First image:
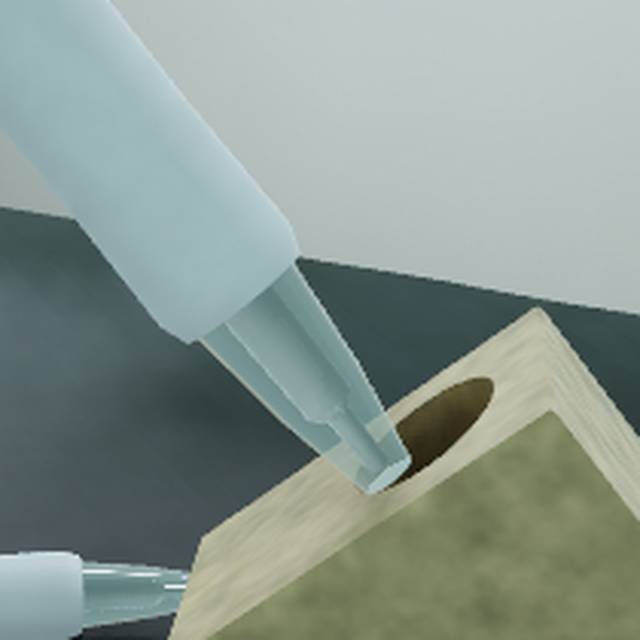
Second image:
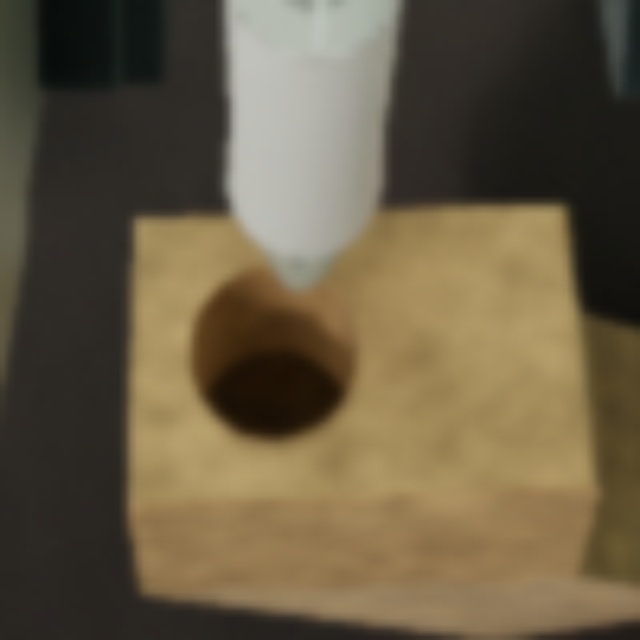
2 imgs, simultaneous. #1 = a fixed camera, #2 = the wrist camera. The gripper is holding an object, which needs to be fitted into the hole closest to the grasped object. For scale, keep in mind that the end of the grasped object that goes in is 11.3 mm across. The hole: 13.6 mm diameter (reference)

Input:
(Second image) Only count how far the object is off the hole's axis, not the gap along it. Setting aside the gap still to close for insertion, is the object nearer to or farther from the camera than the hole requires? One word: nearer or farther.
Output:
farther

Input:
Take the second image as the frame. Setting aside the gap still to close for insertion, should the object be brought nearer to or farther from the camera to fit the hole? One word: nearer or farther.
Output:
nearer

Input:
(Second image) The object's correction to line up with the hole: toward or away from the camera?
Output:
Toward

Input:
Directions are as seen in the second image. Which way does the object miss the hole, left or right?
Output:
right

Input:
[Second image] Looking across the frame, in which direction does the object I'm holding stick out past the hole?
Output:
To the right.

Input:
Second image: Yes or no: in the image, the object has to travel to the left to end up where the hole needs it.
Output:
Yes

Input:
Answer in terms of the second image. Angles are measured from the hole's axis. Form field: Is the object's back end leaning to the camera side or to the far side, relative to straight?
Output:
The back end leans 4° to the camera side.

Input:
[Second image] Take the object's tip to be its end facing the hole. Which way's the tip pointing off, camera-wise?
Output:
Away from the camera.
